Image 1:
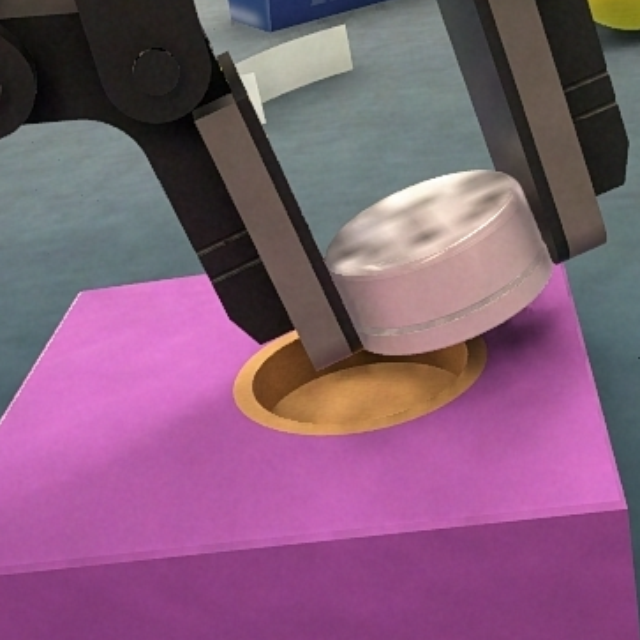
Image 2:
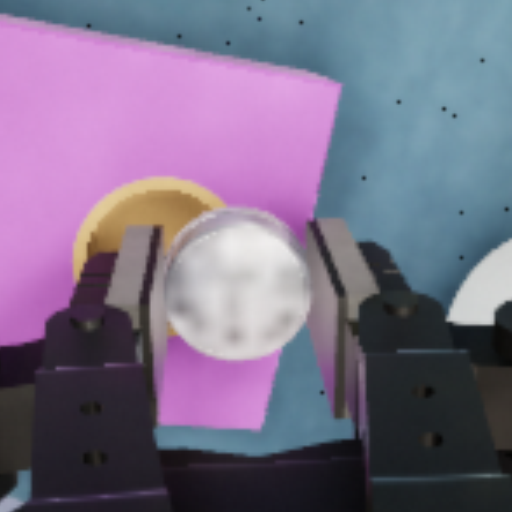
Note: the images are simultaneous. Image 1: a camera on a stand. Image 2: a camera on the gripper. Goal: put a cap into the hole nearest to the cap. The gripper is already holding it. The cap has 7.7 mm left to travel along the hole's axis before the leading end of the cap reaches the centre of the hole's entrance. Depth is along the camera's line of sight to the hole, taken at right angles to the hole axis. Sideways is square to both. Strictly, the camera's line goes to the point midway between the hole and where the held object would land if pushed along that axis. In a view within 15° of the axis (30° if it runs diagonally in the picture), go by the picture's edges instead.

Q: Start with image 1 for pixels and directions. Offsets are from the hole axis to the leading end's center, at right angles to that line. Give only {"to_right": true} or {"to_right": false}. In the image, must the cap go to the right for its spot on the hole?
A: {"to_right": false}

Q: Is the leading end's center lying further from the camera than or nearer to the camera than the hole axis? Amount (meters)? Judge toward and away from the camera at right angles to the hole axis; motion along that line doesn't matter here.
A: 0.0003 m further

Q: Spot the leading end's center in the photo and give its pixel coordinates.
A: (451, 297)

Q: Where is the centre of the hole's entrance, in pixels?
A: (359, 366)

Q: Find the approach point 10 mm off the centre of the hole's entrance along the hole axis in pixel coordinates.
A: (346, 299)

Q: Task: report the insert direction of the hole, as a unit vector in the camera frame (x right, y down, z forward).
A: [0.18, 0.91, 0.37]

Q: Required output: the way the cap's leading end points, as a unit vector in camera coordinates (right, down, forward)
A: [0.38, 0.86, 0.34]

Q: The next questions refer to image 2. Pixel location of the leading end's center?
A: (235, 274)

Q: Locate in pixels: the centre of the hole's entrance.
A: (159, 260)

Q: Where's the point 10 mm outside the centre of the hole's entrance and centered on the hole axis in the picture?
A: (168, 278)

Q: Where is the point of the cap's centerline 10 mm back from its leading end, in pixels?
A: (237, 292)

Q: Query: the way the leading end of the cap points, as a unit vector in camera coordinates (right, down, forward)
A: [-0.02, -0.07, 1.00]

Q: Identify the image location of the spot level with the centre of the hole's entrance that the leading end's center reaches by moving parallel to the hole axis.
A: (226, 261)

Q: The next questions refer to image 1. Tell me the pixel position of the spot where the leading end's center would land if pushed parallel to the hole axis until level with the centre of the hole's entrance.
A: (459, 349)

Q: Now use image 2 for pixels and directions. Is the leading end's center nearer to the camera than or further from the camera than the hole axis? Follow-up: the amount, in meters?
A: 0.0074 m further

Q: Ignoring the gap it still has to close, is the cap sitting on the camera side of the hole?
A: No

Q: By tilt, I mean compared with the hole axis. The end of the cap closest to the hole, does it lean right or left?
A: It leans right.

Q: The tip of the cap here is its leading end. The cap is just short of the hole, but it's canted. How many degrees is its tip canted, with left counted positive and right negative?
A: -9.8°

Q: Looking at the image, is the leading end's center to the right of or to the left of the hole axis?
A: Right

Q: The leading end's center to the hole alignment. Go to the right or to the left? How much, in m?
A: 0.0114 m left
